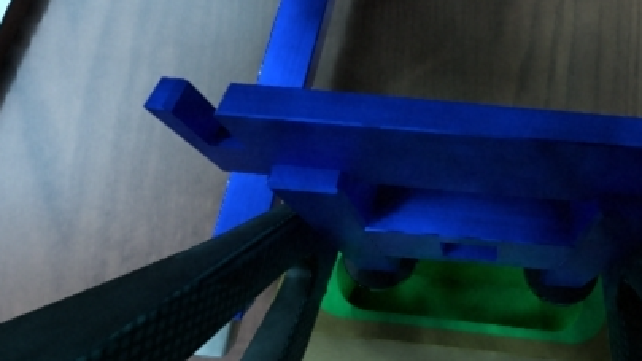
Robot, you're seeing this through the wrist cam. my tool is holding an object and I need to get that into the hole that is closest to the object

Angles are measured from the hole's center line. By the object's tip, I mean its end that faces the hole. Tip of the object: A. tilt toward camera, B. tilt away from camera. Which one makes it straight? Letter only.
A
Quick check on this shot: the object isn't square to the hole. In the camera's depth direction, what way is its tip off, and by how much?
Away from the camera, 12.1°
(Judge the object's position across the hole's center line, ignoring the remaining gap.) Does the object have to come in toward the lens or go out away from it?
in
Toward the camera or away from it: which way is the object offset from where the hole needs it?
Away
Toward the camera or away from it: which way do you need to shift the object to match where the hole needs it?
Toward
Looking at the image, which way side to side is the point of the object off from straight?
Right
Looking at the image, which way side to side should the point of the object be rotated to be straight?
Left
